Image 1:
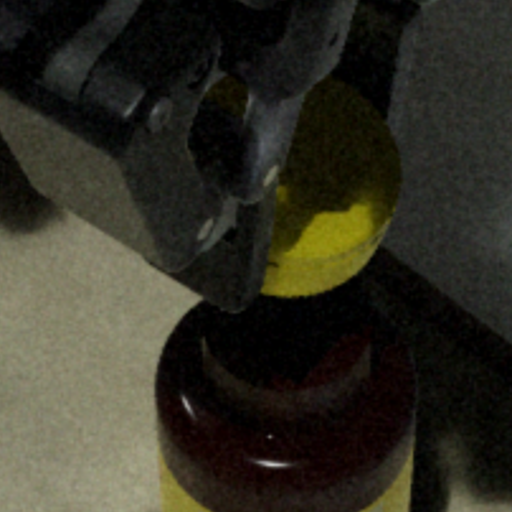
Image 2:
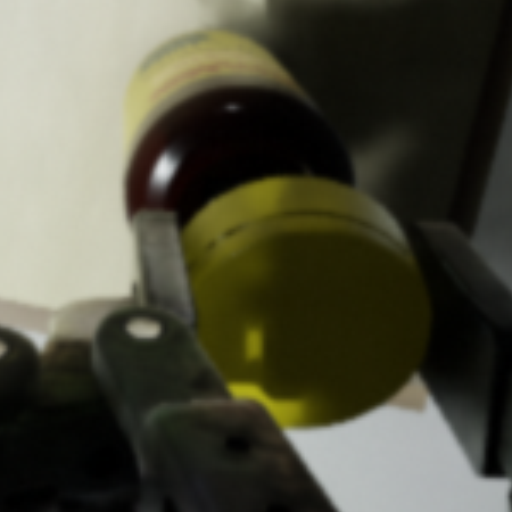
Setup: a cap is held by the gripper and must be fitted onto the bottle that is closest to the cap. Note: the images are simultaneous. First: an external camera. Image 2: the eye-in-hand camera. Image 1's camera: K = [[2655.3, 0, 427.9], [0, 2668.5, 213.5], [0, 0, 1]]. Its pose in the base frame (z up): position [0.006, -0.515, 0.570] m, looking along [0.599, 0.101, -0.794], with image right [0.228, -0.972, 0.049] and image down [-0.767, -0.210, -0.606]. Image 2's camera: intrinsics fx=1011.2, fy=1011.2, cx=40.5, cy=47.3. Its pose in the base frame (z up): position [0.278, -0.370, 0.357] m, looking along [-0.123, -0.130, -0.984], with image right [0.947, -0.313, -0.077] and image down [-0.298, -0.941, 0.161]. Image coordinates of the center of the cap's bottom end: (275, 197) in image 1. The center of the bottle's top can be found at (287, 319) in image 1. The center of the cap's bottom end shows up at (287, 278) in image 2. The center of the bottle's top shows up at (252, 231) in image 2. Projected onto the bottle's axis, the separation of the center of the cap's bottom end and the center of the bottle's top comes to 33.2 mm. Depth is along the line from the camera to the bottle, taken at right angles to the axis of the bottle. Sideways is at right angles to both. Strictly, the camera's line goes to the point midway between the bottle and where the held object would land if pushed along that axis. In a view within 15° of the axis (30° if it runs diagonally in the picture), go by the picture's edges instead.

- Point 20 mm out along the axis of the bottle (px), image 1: (288, 255)
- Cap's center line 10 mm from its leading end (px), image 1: (288, 168)
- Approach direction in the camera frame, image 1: [-0.05, 0.61, 0.79]
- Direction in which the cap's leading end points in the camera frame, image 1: [-0.28, 0.49, 0.83]
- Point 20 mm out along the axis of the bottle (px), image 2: (266, 269)
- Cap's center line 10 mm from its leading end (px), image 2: (297, 317)
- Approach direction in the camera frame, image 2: [0.08, -0.16, 0.98]
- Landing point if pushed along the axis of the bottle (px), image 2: (259, 213)
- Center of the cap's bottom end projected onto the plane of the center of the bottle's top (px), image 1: (275, 305)

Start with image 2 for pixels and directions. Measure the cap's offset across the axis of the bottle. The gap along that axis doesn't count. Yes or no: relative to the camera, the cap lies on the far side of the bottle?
No

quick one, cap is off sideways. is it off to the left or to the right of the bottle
to the right

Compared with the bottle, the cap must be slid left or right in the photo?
Left

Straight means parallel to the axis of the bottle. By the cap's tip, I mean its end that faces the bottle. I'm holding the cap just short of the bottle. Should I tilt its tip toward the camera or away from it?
Away from the camera.
